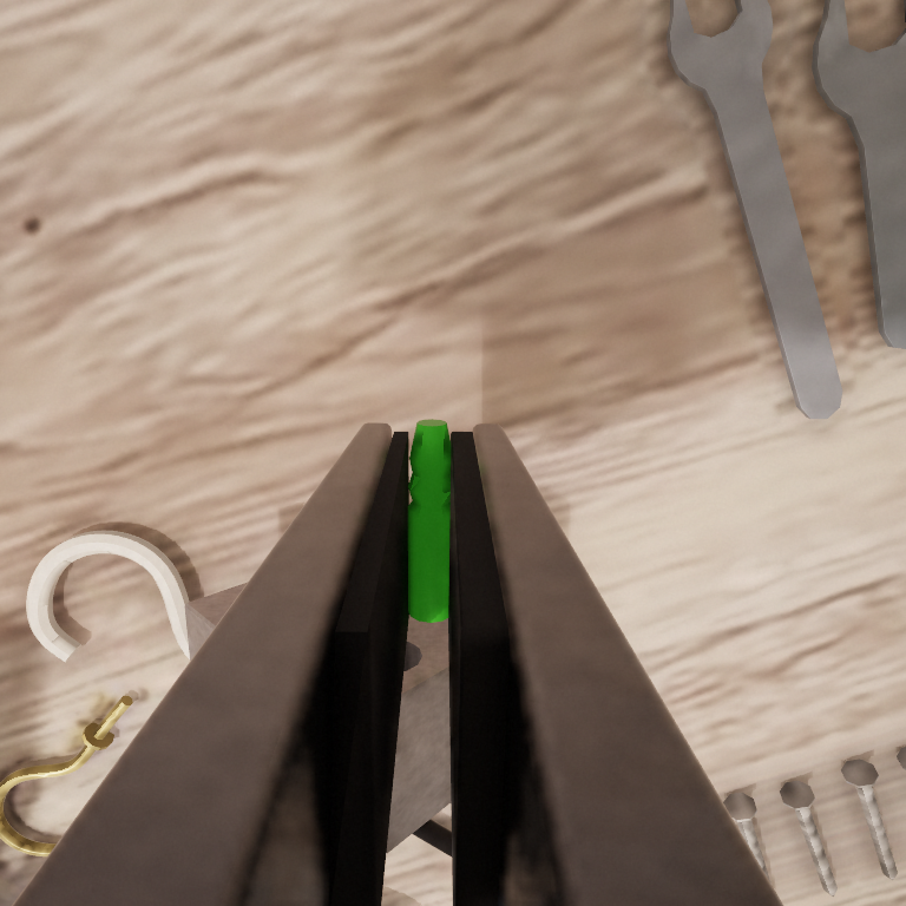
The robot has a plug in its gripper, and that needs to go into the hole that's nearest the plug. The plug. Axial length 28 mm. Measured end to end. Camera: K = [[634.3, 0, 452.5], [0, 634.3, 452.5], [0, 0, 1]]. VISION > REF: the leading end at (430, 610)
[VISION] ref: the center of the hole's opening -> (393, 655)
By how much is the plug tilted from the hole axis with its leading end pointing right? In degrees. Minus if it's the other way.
0.3
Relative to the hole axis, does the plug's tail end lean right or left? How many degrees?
Left, 0.3 deg
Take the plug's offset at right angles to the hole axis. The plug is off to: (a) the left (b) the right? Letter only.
b
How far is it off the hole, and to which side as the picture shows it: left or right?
5.7 mm to the right
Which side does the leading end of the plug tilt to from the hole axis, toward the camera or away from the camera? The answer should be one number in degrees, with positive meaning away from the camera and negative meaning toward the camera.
1.2
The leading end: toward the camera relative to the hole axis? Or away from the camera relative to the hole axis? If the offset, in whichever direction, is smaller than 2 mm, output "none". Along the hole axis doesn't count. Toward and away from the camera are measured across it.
Toward
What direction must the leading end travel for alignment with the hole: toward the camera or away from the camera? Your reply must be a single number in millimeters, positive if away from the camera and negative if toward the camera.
6.5
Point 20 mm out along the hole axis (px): (392, 538)
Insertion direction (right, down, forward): [-0.02, 0.96, 0.26]
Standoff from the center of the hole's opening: 11.5 mm
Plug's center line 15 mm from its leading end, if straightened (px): (431, 513)
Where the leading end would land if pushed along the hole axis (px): (430, 679)
